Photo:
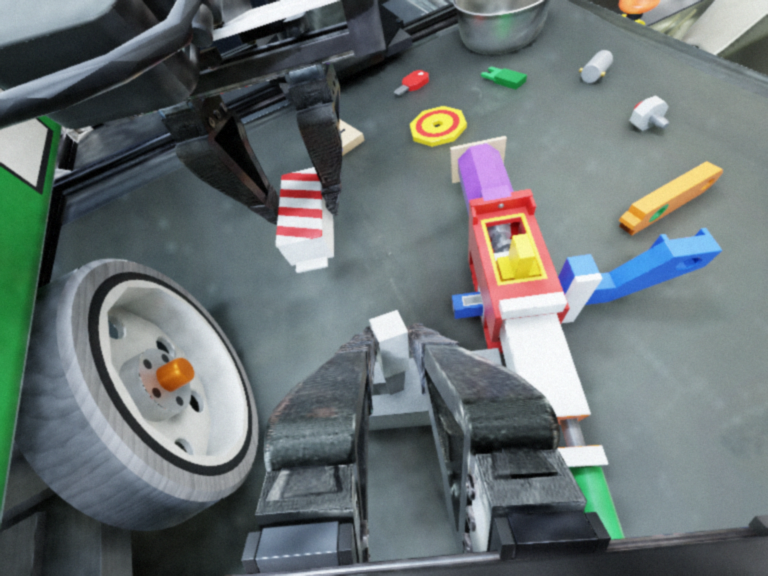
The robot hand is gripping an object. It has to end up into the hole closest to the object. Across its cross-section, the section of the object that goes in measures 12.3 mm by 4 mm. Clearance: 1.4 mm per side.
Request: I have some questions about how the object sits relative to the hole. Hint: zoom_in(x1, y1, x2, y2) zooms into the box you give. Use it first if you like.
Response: zoom_in(350, 330, 450, 430)
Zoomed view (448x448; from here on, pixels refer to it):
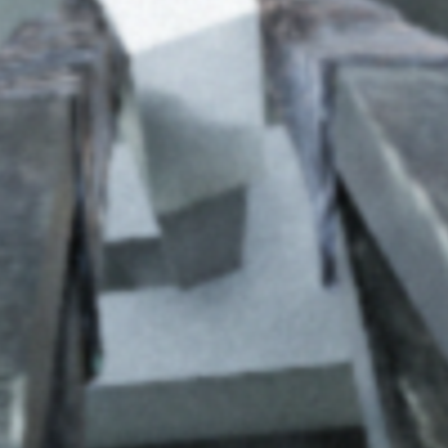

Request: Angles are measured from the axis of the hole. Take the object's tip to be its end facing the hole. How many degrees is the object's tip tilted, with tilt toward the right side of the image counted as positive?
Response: -7°

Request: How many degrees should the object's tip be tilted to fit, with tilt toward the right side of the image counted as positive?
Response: 7°

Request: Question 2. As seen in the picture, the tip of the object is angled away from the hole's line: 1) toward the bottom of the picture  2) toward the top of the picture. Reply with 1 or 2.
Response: 1

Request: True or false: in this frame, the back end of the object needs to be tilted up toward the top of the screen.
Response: False

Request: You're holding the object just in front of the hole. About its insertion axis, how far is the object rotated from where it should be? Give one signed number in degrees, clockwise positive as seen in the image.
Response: -18°

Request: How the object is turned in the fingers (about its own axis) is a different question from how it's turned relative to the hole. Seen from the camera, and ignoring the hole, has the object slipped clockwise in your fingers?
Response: No

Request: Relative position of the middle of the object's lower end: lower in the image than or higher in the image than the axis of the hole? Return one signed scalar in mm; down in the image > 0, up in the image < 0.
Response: +1.6

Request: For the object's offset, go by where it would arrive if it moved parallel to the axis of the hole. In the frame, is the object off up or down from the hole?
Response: down
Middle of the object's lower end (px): (206, 267)
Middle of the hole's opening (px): (147, 262)
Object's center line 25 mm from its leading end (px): (195, 178)
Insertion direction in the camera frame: [0.20, 0.51, 0.84]
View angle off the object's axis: 23 degrees
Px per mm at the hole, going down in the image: 7.9
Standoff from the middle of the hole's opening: 2.1 mm
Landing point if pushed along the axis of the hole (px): (209, 271)
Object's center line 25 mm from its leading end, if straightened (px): (167, 211)
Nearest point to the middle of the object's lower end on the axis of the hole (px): (144, 258)
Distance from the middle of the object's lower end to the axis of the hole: 8.2 mm
